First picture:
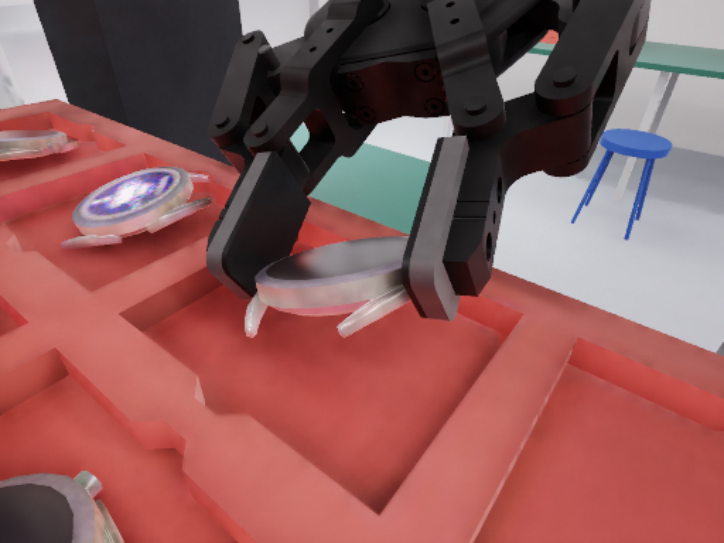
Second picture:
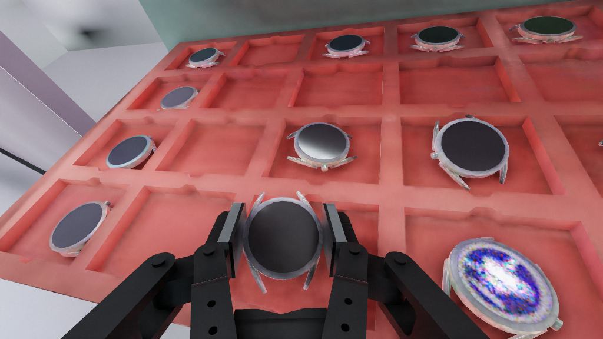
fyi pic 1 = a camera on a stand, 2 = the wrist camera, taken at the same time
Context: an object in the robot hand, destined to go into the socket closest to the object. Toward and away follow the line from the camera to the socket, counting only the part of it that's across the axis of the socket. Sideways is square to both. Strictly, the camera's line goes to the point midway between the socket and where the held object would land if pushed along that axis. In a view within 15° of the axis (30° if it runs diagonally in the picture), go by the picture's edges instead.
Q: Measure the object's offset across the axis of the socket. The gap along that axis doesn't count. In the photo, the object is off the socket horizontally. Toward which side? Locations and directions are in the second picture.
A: The left side
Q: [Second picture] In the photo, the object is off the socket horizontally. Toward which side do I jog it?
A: The right side
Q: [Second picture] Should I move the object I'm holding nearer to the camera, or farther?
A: I should move it nearer.
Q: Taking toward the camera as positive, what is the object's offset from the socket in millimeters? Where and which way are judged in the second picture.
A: -6 mm
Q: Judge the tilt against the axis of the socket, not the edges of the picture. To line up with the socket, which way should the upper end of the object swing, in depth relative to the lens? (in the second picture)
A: Away from the lens
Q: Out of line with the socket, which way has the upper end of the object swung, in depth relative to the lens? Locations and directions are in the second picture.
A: Toward the lens
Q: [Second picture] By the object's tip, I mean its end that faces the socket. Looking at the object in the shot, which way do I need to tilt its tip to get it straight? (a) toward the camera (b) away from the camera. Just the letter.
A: a
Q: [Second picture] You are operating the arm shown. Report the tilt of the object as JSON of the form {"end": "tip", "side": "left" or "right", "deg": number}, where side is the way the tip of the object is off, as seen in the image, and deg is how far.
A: {"end": "tip", "side": "left", "deg": 10}
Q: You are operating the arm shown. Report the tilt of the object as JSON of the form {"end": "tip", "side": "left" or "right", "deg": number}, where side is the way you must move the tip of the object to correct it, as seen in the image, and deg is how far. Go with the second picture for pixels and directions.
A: {"end": "tip", "side": "right", "deg": 10}
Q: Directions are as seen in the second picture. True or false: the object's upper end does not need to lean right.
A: true
